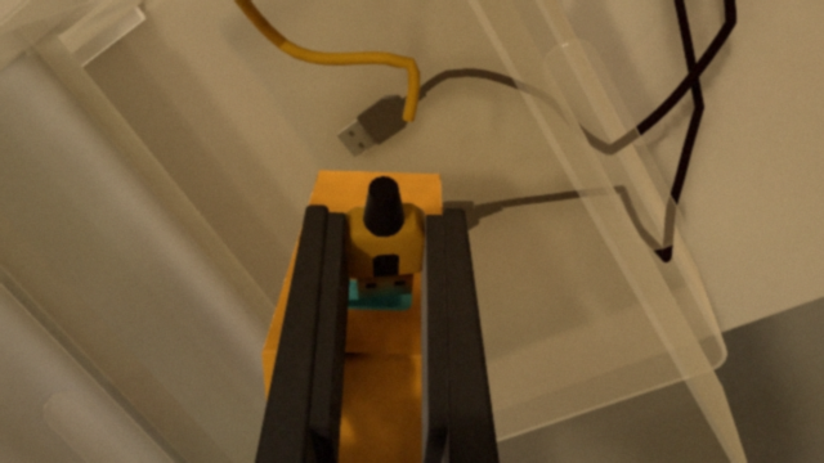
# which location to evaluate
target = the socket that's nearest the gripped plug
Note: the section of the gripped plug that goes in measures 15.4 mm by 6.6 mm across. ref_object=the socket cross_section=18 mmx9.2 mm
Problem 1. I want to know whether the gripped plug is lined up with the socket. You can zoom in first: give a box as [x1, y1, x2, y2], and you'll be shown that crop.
[190, 60, 540, 410]
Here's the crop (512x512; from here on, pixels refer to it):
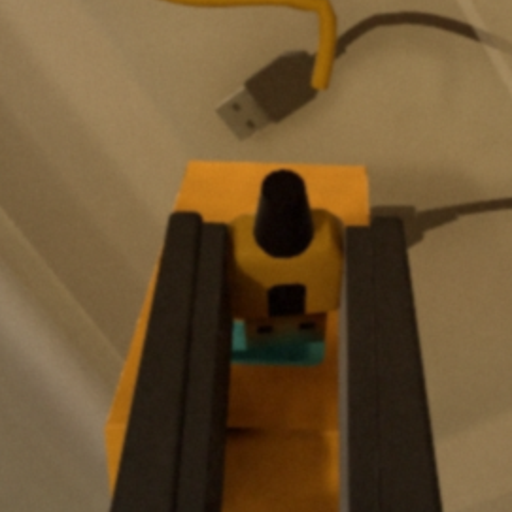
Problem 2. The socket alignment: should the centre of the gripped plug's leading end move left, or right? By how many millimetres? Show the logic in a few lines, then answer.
Leading end at (284, 332), socket at (251, 342)
Gap along the axis ≈ 3.1 mm
Pushed straight in, it lands at (284, 349)
Its miss has a component of 33.5 px right
Scale that way ≈ 6.6 px/mm
Offset = 33.5 / 6.6 = 5.1 mm
Final answer: 5.1 mm left
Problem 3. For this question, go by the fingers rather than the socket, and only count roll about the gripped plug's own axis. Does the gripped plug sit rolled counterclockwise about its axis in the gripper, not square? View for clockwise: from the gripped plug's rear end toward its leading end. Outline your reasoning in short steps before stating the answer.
Across its leading end, its midline runs from (244, 335) to (324, 328)
Square in the fingers, that would run from (244, 331) to (324, 333)
So it's rolled about 7° counterclockwise
Final answer: yes
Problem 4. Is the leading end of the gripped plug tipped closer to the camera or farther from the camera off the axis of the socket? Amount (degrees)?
30° farther
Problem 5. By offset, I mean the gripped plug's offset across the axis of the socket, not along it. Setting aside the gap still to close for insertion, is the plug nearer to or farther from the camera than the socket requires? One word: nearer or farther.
nearer
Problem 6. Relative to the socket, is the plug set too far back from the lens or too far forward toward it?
Too far forward toward the lens, 1.9 mm.
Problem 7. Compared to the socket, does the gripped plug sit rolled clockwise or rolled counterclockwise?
counterclockwise
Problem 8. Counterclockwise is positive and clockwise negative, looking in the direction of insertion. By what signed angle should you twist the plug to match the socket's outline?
-8°
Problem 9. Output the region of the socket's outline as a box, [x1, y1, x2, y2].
[188, 323, 310, 361]
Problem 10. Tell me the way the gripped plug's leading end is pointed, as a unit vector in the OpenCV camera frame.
[-0.03, 0.50, 0.86]
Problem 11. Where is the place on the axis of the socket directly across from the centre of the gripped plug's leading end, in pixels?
(250, 325)
